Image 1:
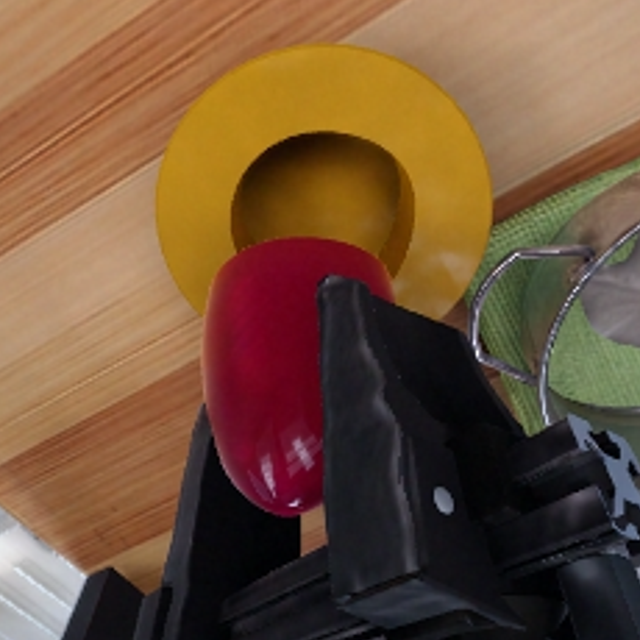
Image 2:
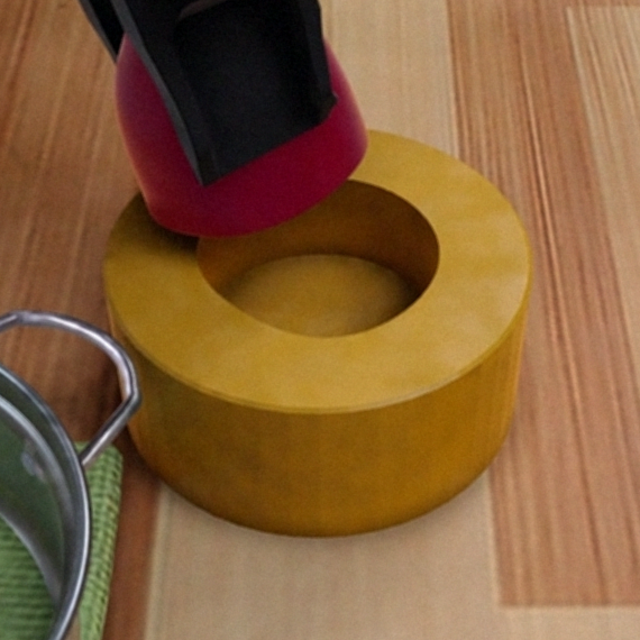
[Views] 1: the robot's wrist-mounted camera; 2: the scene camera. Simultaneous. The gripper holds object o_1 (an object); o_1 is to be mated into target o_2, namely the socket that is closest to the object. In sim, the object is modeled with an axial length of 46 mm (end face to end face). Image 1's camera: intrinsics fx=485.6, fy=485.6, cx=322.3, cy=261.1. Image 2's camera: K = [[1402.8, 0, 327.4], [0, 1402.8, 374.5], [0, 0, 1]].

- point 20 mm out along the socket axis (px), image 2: (316, 162)
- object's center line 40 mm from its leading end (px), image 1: (307, 487)
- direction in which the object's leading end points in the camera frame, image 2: [0.31, 0.76, 0.57]
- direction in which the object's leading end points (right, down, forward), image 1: [-0.05, -0.69, 0.72]
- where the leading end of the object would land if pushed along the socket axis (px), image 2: (259, 206)
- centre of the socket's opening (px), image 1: (325, 227)
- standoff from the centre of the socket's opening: 8 mm
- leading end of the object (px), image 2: (257, 174)
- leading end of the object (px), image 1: (303, 304)
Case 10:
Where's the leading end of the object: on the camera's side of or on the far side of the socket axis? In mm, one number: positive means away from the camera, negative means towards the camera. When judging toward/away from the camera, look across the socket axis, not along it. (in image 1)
16
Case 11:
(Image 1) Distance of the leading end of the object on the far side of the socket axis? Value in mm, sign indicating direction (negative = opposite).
16
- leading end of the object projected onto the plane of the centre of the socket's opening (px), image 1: (303, 289)
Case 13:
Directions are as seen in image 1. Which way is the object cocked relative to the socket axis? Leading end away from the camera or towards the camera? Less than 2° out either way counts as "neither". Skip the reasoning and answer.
towards
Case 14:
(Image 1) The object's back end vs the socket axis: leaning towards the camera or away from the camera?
away
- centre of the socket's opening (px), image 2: (317, 251)
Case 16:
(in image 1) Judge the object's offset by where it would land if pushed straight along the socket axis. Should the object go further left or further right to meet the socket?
right
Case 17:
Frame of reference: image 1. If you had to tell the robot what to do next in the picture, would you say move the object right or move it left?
I'd say move it right.
